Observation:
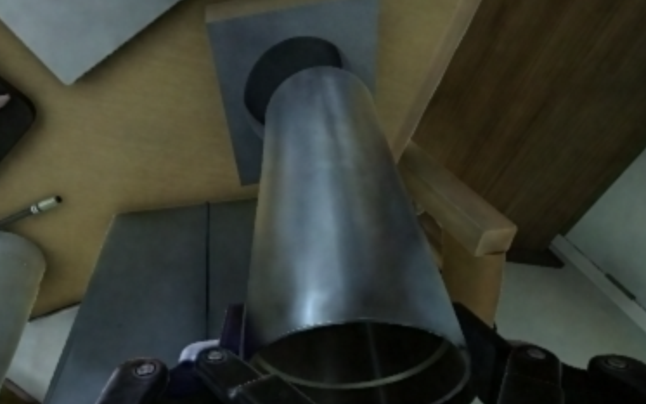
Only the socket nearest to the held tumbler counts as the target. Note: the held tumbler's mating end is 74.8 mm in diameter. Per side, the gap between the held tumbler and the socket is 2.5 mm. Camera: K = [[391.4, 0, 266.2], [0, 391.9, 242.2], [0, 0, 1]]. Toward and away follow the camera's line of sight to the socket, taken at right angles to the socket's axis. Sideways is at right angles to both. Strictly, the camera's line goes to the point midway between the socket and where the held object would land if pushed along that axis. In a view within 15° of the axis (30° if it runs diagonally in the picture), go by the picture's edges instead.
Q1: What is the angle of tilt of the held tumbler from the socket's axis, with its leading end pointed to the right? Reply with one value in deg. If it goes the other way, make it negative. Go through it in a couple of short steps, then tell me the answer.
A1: Leading end at [319, 119]
50 mm back along its center line: [324, 160]
If it were straight, that would be at [337, 153]
The difference has a component of 15.4 px to the left
At about 1.71 px/mm, that's 15.4 / 1.71 = 9.0 mm
Its back end leans asin(9.0 / 50) = 10° that way, so its leading end points to the right
So: 10
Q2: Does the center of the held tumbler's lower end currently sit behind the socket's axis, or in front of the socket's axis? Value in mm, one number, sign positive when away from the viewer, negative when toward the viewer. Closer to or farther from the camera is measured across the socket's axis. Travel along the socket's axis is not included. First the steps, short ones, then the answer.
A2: Leading end at [319, 119], socket at [300, 98]
Gap along the axis ≈ 14.3 mm
Pushed straight in, it lands at [314, 111]
Its miss has a component of 18.6 px away from the viewer
Scale that way ≈ 1.32 px/mm
Offset = 18.6 / 1.32 = 14.1 mm
So: 14.1
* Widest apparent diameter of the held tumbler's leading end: 109 px
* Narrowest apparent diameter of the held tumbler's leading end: 97 px
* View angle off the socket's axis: 23°
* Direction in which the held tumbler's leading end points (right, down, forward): [0.03, -0.71, 0.70]
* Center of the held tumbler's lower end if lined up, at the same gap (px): [304, 106]
